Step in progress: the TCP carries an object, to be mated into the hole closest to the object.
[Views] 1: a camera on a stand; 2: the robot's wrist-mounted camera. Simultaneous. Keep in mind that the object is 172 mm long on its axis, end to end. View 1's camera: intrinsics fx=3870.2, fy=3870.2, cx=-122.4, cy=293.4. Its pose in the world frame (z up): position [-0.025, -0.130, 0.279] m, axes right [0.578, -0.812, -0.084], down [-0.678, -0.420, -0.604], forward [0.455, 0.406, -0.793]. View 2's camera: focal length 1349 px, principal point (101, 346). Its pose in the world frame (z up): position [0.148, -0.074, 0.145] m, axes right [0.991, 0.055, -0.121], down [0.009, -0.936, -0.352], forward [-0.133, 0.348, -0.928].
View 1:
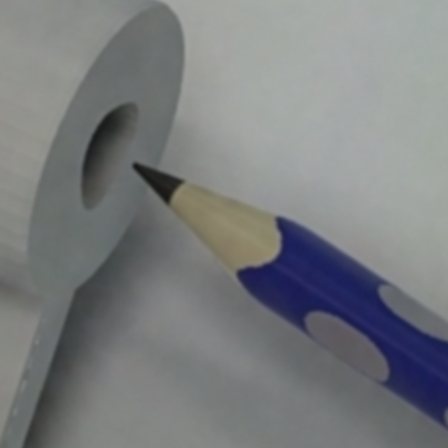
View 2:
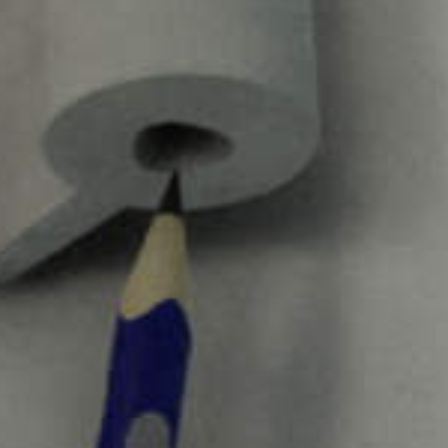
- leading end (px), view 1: (133, 164)
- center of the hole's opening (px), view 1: (107, 153)
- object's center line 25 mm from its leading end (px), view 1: (377, 328)
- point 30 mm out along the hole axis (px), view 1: (436, 291)
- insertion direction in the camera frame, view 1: [-0.84, -0.38, 0.38]
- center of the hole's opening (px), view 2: (179, 148)
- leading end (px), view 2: (176, 171)
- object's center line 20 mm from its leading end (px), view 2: (143, 376)
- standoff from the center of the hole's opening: 2.6 mm
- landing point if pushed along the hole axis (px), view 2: (175, 146)
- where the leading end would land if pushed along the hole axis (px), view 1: (105, 152)
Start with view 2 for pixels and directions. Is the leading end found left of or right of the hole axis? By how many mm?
left, 0.3 mm
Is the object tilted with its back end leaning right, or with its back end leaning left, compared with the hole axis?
left
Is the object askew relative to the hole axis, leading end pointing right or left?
right
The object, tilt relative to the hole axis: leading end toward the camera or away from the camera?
toward
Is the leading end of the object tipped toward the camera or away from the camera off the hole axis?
toward
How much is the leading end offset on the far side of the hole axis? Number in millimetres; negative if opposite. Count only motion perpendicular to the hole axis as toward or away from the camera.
-0.3
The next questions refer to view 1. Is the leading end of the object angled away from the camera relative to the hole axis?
yes
